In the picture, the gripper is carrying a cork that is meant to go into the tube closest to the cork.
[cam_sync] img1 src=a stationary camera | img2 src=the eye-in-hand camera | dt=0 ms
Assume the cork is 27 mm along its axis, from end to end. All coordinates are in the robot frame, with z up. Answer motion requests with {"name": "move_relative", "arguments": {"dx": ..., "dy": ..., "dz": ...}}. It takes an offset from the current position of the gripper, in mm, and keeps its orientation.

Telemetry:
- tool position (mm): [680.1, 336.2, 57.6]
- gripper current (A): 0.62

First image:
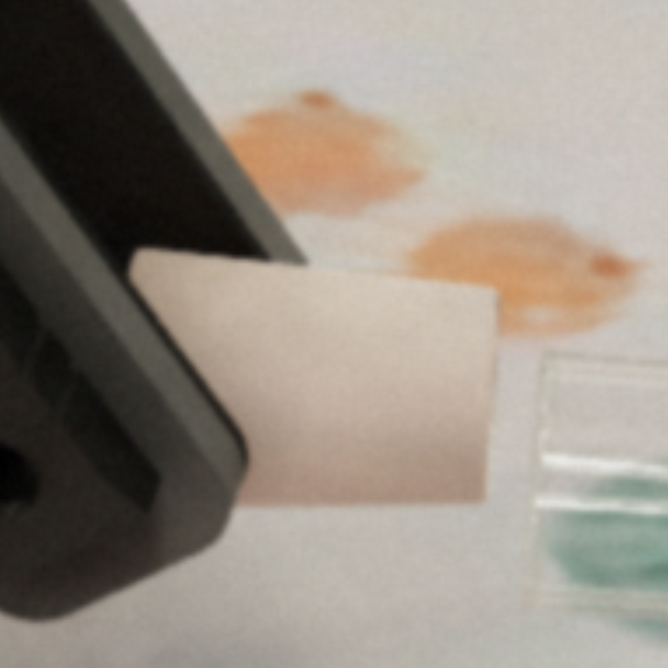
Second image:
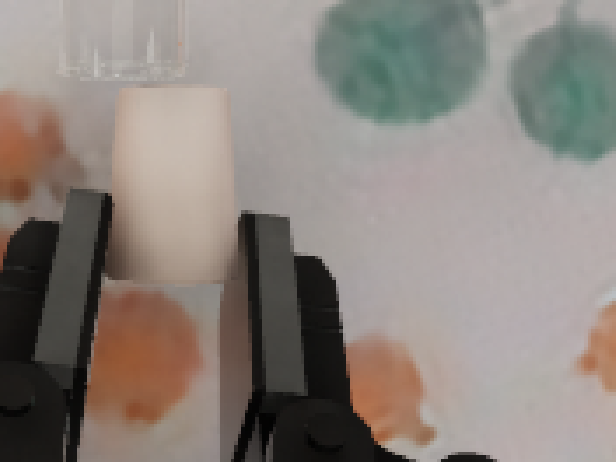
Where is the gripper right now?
[680.1, 336.2, 57.6]

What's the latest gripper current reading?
0.62 A

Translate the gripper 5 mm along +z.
{"name": "move_relative", "arguments": {"dx": 0.0, "dy": 0.0, "dz": 5.0}}
